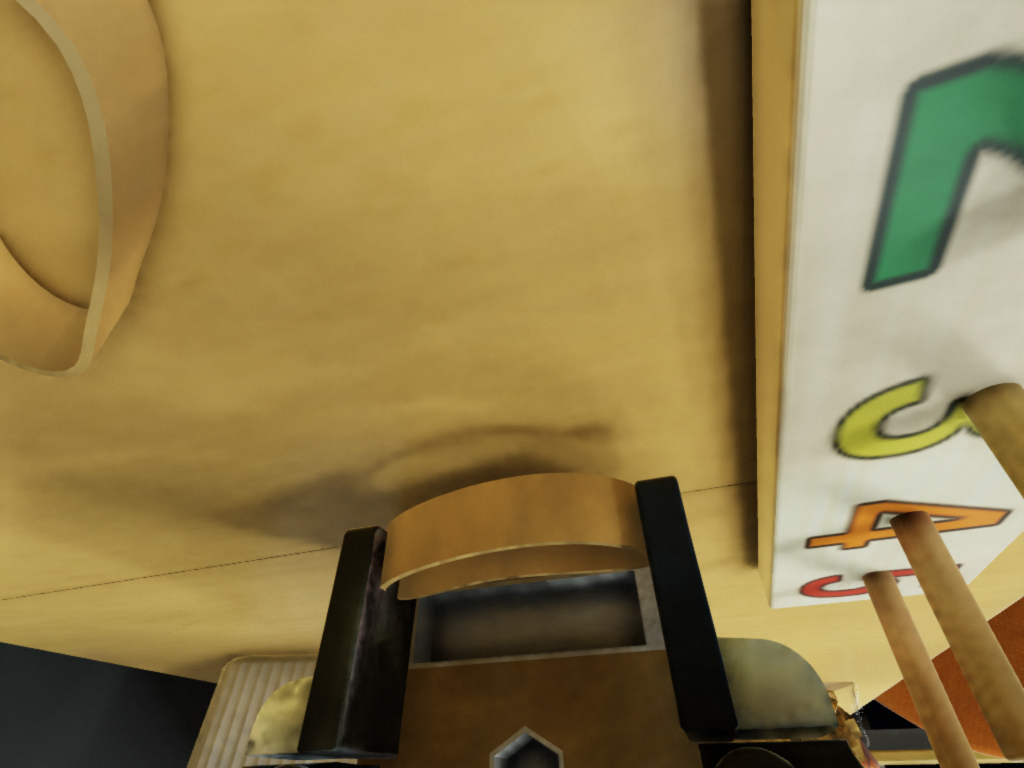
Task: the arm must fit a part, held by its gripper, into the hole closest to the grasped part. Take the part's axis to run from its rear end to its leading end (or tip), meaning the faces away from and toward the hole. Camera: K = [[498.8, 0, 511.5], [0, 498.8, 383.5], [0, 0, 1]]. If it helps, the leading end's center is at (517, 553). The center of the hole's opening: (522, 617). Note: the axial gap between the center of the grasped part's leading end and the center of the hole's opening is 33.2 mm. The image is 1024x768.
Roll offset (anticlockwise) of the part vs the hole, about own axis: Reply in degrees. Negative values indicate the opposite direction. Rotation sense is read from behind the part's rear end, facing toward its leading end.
1
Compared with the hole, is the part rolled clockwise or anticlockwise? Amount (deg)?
anticlockwise, 1 degree
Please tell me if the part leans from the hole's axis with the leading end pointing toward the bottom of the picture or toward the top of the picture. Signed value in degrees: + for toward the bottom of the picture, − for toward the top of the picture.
0
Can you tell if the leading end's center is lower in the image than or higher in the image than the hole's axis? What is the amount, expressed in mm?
higher, 3.8 mm
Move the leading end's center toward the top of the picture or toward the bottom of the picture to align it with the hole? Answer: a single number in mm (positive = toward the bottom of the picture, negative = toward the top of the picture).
3.8
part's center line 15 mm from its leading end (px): (493, 524)
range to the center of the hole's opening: 13.9 cm
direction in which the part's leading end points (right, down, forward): [0.30, 0.60, 0.74]
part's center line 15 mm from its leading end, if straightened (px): (493, 524)
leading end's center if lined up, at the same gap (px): (475, 576)
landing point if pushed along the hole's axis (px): (556, 598)
